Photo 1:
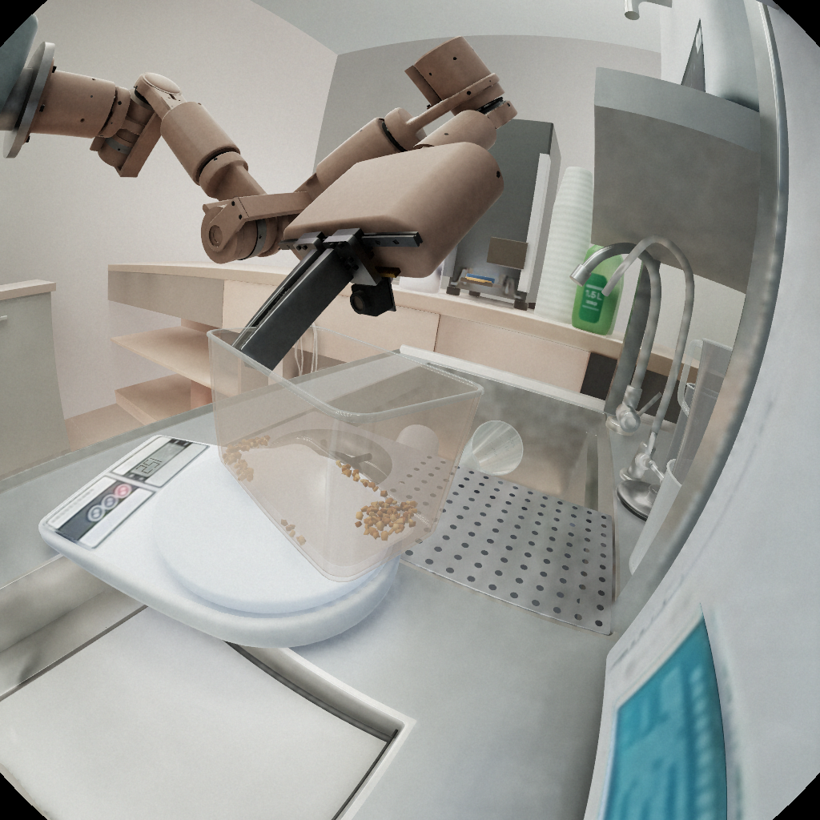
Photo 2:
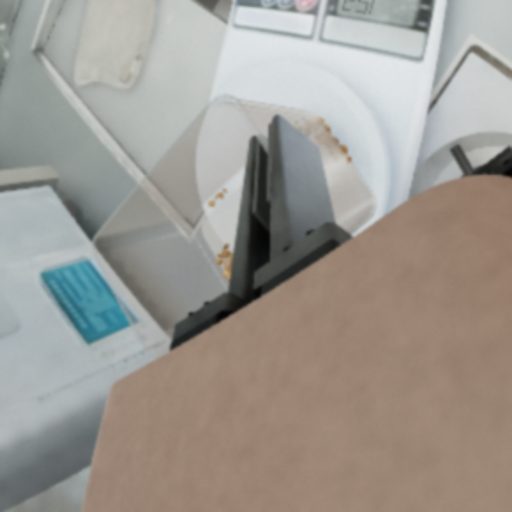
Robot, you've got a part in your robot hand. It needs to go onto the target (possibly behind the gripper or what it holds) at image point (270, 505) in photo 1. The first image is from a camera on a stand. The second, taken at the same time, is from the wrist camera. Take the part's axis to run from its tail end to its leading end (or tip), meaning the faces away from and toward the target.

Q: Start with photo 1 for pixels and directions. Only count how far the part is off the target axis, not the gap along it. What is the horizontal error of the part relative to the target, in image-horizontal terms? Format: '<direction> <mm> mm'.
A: right 25 mm
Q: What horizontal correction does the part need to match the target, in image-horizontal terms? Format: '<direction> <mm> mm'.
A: left 25 mm
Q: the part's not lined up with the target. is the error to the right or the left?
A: to the right
